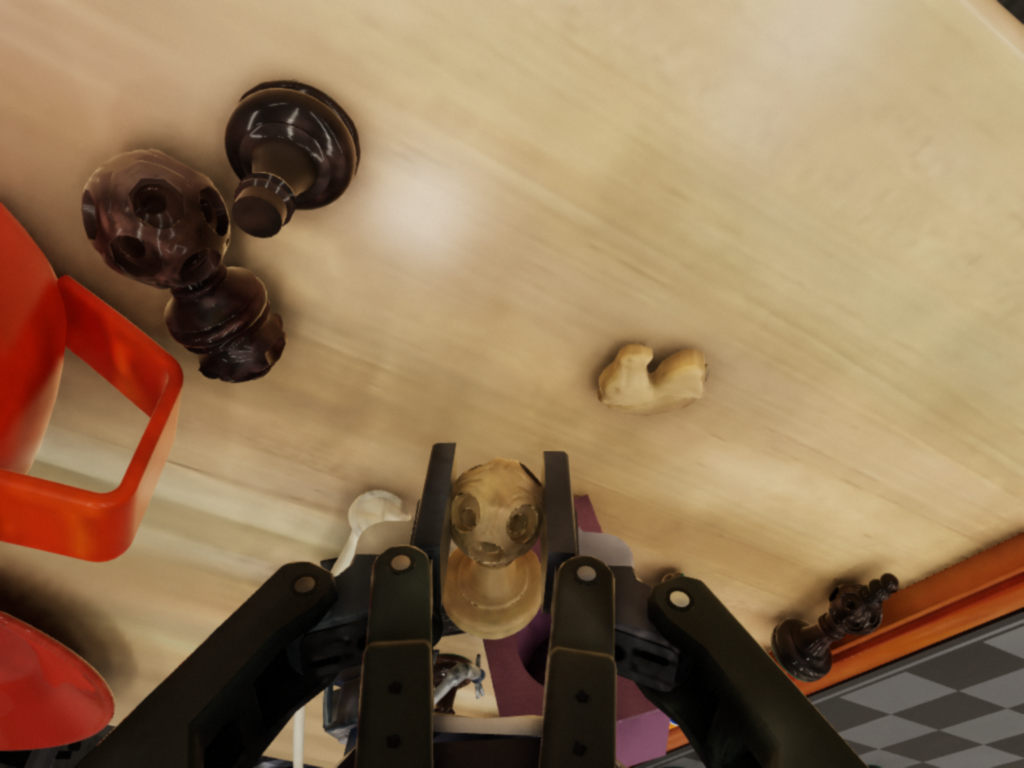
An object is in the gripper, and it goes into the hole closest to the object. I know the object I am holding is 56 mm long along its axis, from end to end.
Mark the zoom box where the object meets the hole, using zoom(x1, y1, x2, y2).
zoom(290, 368, 690, 768)
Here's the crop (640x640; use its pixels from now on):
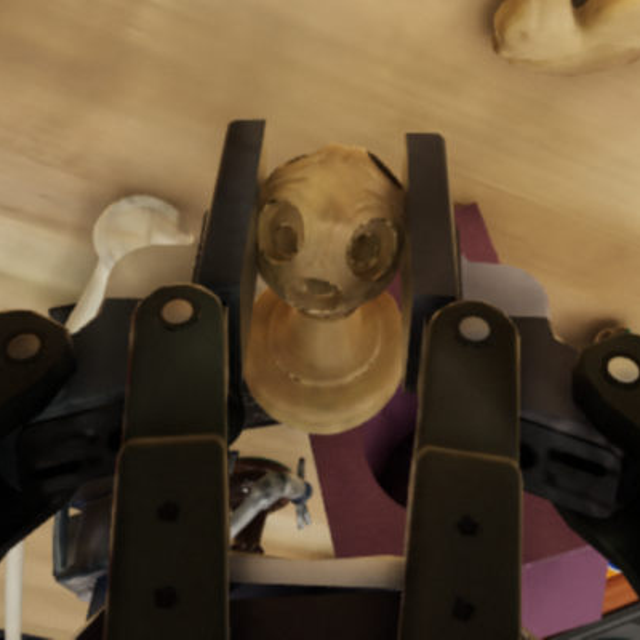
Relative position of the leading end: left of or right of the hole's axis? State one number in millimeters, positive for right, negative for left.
-21
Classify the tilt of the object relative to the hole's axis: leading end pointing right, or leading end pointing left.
left
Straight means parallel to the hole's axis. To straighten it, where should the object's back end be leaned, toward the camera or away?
It should be leaned away from the camera.
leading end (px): (324, 358)
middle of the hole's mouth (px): (444, 434)
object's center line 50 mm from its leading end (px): (334, 206)
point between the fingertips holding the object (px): (333, 169)
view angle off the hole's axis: 25°
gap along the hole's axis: 36 mm
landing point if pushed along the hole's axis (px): (346, 441)
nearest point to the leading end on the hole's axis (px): (434, 348)
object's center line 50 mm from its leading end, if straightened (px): (283, 202)
